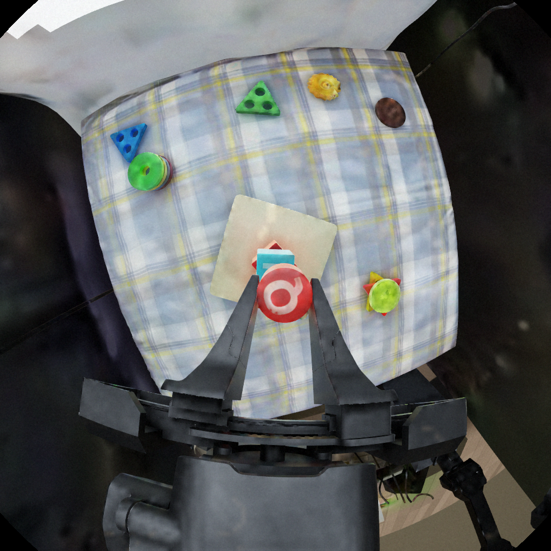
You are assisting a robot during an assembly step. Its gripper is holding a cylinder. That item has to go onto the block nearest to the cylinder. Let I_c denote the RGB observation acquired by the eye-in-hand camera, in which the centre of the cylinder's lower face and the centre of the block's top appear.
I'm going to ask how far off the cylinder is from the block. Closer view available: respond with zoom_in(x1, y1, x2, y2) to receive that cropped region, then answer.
zoom_in(220, 240, 320, 340)
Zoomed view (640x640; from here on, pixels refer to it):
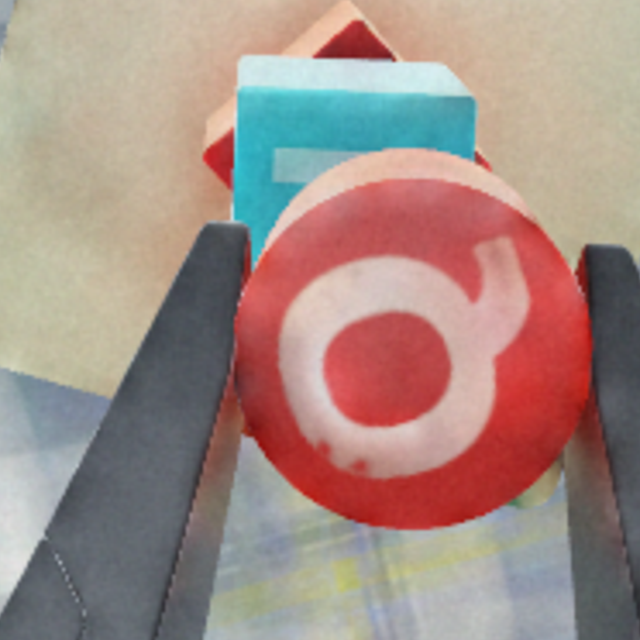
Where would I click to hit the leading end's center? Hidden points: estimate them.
(407, 298)
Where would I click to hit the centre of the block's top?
(352, 211)
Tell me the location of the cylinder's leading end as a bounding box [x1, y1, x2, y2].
[257, 148, 557, 443]
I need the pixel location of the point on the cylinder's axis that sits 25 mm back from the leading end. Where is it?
(412, 351)
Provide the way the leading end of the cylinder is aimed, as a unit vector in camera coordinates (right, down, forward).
[0.02, -0.14, 0.99]
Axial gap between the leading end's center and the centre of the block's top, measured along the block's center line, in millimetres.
Can't tell exactly when looking along the axis: probably 18 to 38 mm. A look from the side would settle it.
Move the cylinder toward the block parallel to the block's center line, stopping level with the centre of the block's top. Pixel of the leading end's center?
(382, 223)
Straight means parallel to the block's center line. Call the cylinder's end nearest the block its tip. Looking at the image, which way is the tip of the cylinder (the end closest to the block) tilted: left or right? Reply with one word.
right
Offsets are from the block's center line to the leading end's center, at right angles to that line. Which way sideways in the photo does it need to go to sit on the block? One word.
left
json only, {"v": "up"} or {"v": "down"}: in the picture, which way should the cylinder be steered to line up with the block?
{"v": "up"}
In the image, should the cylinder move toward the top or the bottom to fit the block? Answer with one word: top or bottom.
top
